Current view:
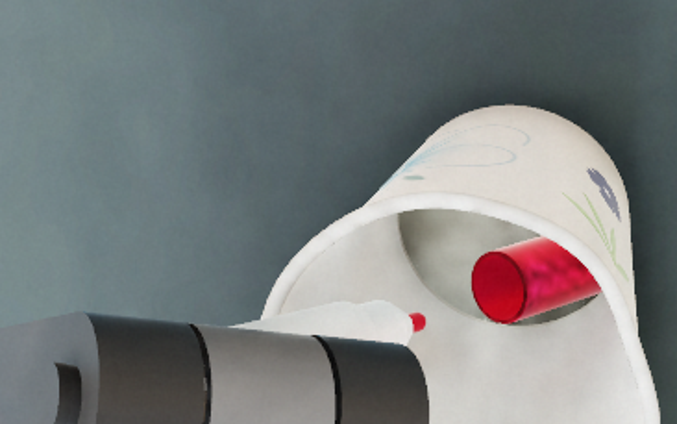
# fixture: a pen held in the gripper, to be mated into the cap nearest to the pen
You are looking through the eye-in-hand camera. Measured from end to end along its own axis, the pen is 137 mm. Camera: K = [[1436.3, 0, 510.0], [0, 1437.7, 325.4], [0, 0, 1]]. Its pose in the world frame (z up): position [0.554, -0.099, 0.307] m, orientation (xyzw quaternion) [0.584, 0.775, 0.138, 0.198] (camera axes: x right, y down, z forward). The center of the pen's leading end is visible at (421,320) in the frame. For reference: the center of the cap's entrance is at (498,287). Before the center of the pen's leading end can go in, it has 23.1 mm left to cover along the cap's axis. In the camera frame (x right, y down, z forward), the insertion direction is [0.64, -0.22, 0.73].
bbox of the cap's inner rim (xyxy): [473, 255, 523, 319]
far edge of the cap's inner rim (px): (475,295)
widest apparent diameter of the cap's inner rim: 65 px
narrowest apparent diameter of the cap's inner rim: 48 px
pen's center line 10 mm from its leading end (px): (391,328)
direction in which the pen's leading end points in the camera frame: [0.51, -0.15, 0.85]
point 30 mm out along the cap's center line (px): (397,319)
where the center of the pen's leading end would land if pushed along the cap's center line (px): (496,296)
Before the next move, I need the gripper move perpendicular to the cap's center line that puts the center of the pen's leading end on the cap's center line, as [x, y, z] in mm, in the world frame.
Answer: [-1.9, -0.2, -0.1]
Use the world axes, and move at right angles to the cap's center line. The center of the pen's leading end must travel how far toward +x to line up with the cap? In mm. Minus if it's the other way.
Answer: -1.9
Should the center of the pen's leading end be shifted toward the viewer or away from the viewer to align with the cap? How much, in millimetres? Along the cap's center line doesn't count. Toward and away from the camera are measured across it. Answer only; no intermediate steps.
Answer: toward, 1.1 mm
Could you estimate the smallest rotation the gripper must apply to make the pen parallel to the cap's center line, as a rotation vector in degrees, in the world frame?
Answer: [7, 7, 5]
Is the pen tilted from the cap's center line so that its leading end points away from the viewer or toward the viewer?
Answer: away
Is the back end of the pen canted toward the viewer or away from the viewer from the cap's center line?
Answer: toward
